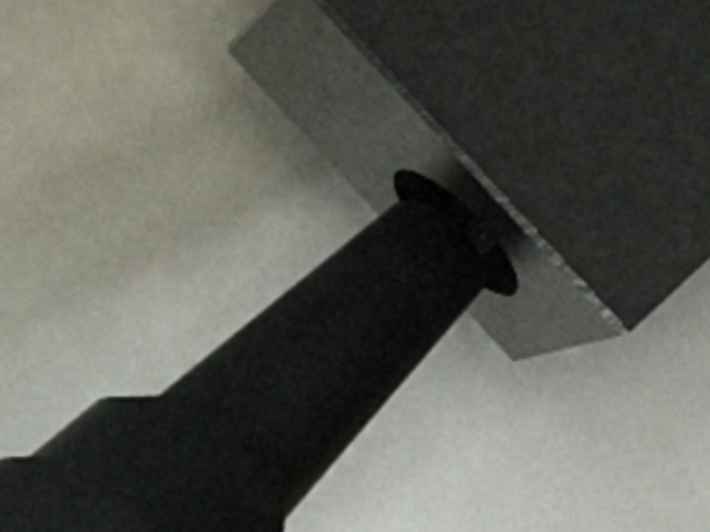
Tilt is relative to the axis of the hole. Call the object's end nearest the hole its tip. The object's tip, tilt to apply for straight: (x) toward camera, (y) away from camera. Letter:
x

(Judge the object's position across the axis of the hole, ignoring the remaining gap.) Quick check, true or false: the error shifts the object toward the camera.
False

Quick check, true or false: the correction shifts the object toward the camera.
True
